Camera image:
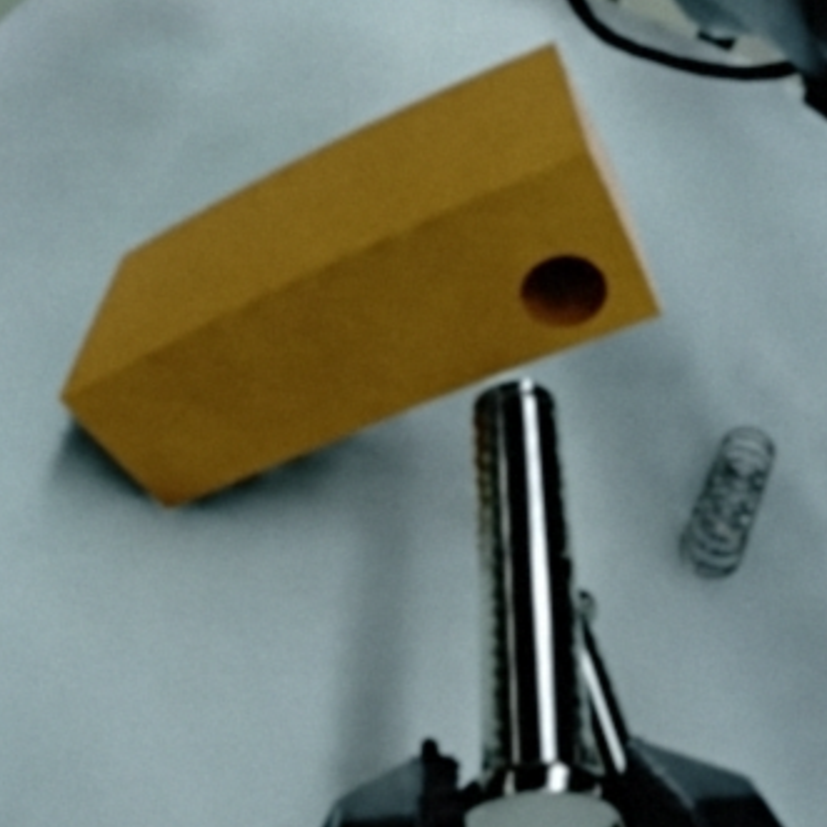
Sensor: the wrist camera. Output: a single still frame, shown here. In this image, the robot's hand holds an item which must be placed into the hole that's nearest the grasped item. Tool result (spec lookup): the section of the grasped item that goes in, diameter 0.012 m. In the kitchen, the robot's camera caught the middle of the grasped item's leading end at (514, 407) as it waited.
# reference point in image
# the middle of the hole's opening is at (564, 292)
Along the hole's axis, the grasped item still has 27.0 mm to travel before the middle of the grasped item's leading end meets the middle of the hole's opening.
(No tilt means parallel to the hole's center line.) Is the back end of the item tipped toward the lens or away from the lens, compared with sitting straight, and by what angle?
Away from the lens, 6°
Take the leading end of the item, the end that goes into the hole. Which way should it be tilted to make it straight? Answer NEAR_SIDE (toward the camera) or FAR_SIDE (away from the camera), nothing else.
FAR_SIDE
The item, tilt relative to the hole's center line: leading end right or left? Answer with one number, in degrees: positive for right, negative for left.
1
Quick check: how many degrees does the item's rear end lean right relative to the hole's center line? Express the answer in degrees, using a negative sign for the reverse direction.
-1
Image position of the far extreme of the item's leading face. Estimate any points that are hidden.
(519, 436)
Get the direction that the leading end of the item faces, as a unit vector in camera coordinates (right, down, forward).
[0.00, -0.83, 0.55]
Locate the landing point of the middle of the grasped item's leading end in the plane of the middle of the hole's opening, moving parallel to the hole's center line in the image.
(504, 298)
